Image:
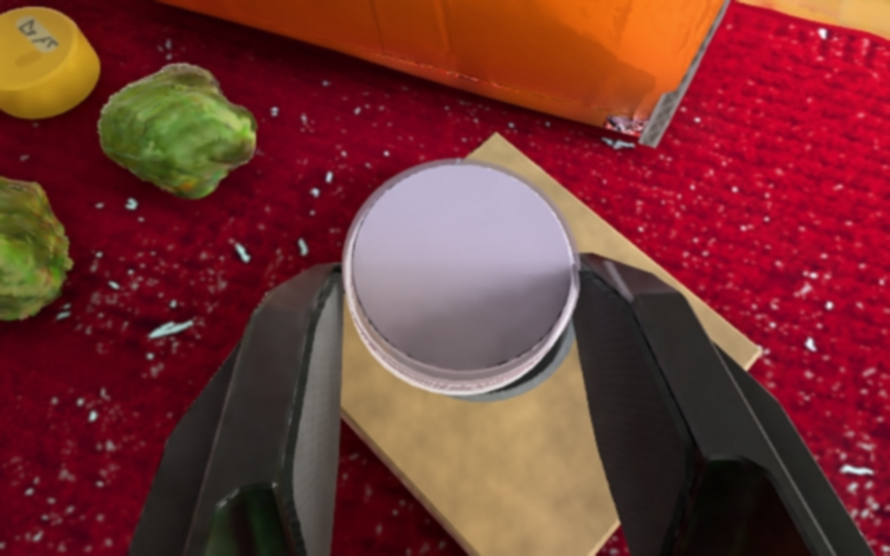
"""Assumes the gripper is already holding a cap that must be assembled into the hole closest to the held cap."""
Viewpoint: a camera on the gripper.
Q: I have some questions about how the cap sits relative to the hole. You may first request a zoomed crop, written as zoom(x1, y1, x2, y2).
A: zoom(170, 96, 630, 556)
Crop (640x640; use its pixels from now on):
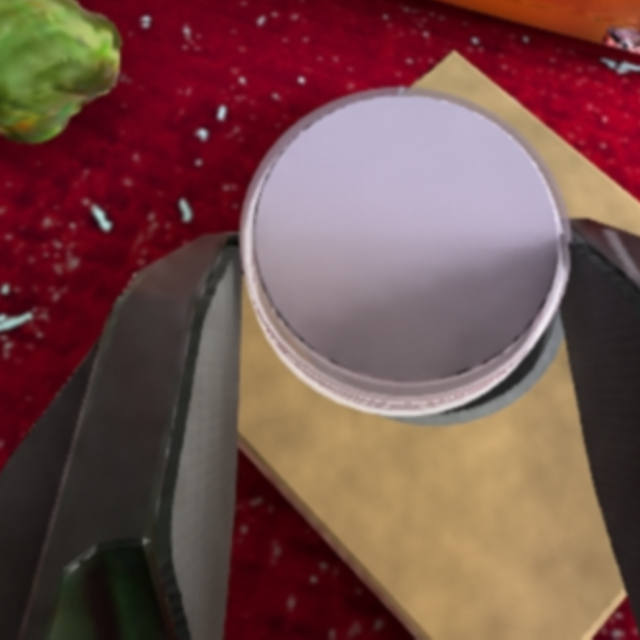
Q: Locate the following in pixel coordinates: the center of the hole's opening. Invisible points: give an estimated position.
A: (430, 287)
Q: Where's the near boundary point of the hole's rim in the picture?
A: (410, 411)
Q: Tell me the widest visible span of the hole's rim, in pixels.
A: 255
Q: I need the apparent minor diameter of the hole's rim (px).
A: 236
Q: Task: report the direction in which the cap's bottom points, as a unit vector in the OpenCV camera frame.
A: [-0.04, 0.34, 0.94]
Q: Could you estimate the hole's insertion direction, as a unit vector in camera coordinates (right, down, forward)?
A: [-0.03, 0.39, 0.92]
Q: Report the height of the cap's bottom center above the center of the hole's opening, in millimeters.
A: 28.2
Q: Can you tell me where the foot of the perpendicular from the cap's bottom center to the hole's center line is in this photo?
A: (446, 210)
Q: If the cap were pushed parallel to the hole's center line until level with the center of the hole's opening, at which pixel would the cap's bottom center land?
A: (392, 336)
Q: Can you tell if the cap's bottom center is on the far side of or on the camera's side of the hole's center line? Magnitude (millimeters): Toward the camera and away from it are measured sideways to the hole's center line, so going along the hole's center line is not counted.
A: 9.2 mm to the camera's side
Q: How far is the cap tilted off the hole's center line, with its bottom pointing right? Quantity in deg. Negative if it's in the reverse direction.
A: -1
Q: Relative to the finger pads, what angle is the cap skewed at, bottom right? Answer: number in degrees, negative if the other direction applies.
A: 0
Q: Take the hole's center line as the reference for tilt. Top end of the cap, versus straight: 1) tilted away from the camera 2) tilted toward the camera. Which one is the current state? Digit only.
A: 2
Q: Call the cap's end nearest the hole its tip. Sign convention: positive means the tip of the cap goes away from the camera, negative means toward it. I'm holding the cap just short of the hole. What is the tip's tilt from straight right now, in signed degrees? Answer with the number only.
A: 3
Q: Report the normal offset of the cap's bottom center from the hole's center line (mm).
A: 10.4
